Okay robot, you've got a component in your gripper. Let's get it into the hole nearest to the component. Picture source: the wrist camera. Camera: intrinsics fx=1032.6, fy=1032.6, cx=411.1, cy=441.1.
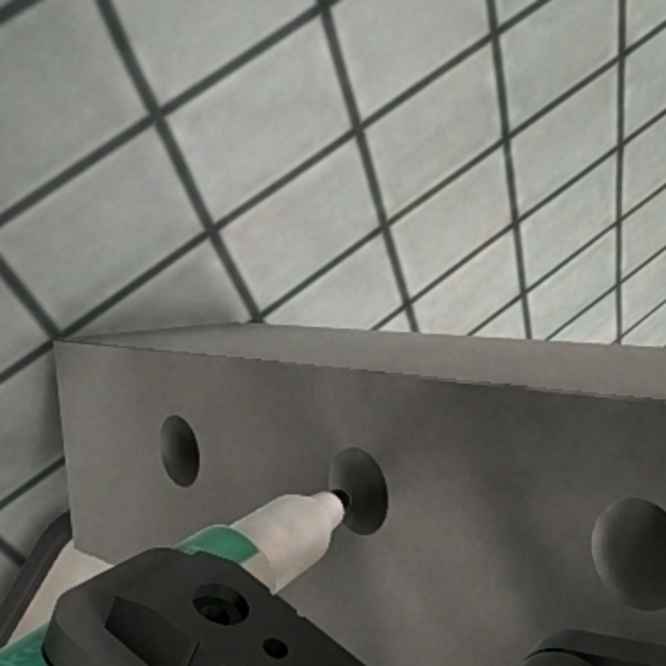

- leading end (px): (348, 495)
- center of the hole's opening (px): (357, 491)
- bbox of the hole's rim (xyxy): [328, 447, 388, 535]
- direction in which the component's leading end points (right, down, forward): [0.44, -0.29, 0.85]
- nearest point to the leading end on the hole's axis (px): (355, 491)
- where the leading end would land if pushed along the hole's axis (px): (349, 494)

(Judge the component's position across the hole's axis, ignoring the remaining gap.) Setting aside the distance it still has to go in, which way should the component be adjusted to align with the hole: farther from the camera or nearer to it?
Nearer

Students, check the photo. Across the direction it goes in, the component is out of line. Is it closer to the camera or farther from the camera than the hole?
Farther

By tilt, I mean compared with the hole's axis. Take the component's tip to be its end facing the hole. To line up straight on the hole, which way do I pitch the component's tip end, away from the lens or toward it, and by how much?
Toward the lens, 17°

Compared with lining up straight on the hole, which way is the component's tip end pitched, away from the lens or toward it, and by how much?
Away from the lens, 17°

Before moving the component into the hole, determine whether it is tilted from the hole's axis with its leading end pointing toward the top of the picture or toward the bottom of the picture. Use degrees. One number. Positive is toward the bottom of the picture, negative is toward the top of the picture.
-11

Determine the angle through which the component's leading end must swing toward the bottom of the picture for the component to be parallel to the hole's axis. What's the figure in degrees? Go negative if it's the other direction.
11
